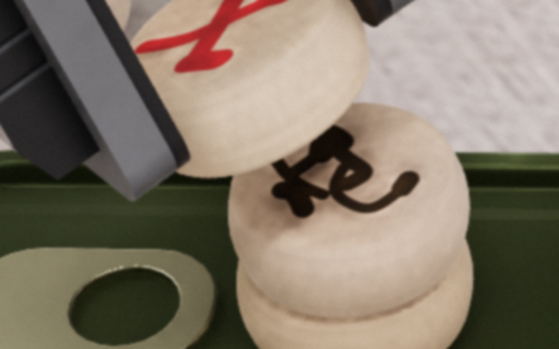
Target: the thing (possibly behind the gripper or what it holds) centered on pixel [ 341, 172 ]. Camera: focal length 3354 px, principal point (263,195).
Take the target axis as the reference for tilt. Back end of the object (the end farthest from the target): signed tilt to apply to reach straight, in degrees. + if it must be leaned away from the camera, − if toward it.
-10°
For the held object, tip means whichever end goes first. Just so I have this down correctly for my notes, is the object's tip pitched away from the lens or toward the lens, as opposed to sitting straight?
Toward
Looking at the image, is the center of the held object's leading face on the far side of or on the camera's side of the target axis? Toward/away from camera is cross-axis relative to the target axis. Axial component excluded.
camera's side
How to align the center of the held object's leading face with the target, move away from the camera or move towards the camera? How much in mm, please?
away, 3 mm
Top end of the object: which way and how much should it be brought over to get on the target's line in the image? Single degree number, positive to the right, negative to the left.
15°
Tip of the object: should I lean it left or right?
Left.
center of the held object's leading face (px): (265,106)
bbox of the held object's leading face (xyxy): [157, 32, 374, 184]
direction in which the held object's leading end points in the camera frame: [0.42, 0.76, 0.50]
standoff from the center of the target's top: 13 mm
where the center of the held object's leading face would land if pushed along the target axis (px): (285,202)
